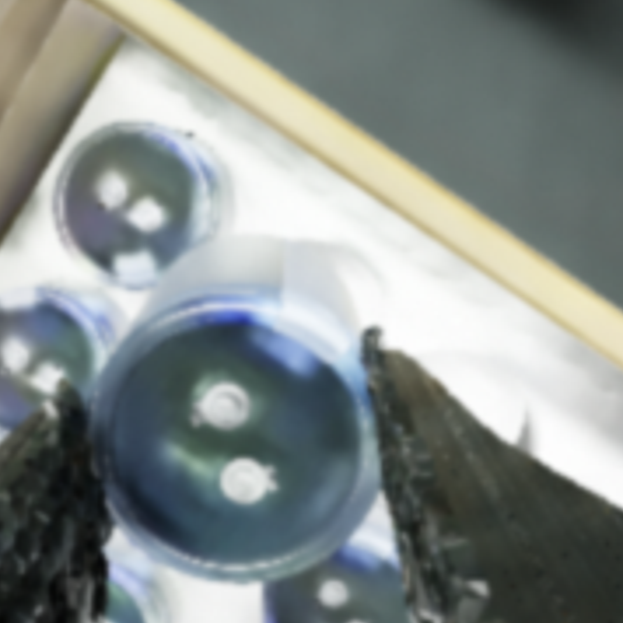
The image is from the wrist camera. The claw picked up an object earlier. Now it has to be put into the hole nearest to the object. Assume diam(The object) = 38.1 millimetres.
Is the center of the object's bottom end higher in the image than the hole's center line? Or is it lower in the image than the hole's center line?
higher

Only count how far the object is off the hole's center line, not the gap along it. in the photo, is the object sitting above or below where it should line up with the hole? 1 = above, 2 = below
1

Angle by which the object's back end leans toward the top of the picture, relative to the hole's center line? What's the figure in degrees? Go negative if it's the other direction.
-8

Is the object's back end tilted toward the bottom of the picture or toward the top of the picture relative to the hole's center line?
down

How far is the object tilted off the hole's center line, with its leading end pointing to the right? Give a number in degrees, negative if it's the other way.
-8

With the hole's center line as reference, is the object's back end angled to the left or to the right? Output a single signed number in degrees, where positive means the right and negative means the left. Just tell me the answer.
8
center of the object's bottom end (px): (251, 339)
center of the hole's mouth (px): (303, 321)
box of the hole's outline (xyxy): [222, 239, 386, 402]
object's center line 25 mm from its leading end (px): (245, 383)
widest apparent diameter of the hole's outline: 165 px
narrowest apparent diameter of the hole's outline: 161 px
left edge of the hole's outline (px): (222, 319)
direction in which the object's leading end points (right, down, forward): [0.05, -0.19, 0.98]
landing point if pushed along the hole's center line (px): (297, 307)
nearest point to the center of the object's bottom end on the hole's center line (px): (259, 357)
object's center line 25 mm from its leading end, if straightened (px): (222, 359)
